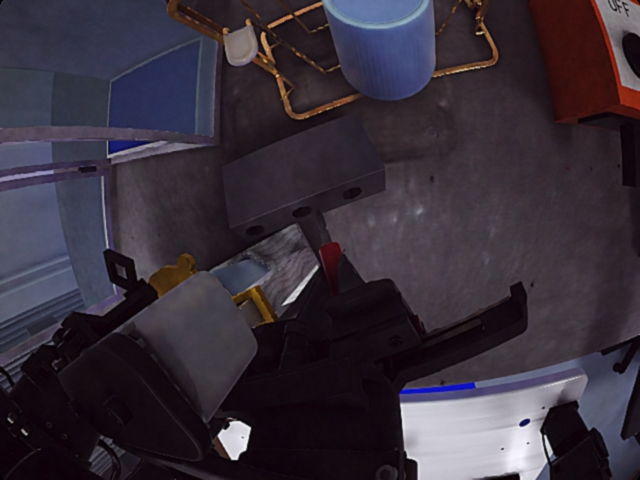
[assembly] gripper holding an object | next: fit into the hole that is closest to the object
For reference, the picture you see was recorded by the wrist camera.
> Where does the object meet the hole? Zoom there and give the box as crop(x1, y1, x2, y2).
crop(260, 180, 360, 280)
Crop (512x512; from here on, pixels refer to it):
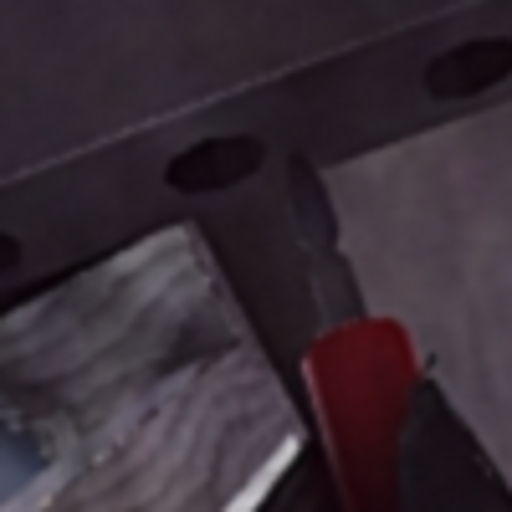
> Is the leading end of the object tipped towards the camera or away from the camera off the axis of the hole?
away
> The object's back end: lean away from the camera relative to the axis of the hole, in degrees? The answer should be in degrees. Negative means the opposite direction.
-6
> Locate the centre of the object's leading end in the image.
(294, 155)
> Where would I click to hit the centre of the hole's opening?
(216, 164)
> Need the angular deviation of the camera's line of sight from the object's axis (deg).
56
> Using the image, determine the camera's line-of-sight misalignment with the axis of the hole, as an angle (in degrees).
62
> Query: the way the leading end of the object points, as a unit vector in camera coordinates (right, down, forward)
[-0.26, -0.85, 0.47]
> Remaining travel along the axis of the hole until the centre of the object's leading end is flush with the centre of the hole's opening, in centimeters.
0.3 cm
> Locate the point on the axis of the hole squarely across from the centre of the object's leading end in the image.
(220, 179)
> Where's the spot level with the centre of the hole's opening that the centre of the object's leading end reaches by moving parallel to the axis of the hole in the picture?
(289, 140)
